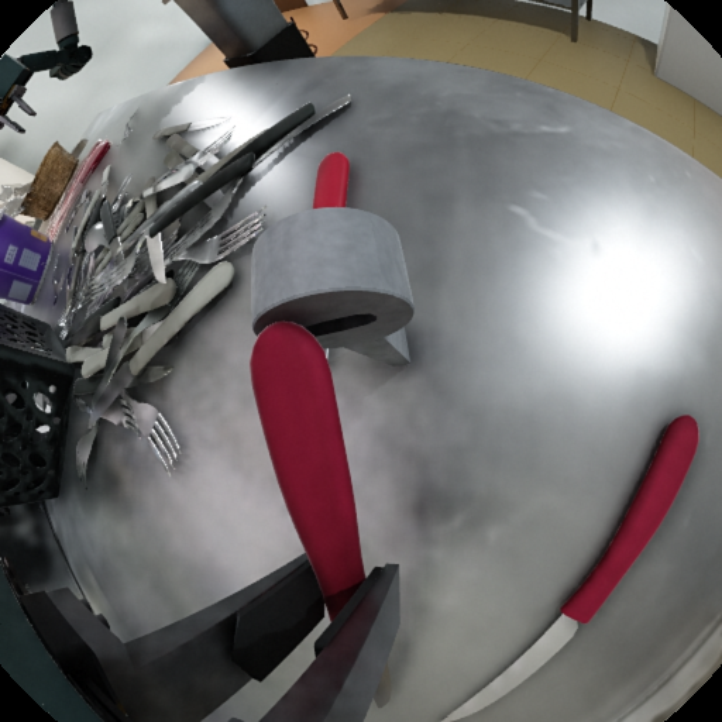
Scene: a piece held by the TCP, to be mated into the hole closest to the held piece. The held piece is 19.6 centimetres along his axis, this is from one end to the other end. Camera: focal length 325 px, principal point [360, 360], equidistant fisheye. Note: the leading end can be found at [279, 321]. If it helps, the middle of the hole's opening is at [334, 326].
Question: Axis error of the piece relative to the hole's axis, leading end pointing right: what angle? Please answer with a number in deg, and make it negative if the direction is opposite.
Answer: -5

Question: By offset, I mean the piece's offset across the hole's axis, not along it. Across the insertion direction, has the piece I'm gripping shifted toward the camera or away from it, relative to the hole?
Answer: It has shifted toward the camera.

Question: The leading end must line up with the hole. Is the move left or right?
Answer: Right

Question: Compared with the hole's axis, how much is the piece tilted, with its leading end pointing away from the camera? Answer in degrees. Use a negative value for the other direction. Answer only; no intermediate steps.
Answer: -21

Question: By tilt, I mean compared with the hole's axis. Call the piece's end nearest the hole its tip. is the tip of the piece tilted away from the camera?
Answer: no
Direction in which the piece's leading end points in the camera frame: [-0.16, -0.98, -0.15]
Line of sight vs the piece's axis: 89°
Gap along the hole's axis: 0.9 mm
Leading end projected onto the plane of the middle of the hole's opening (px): [279, 318]
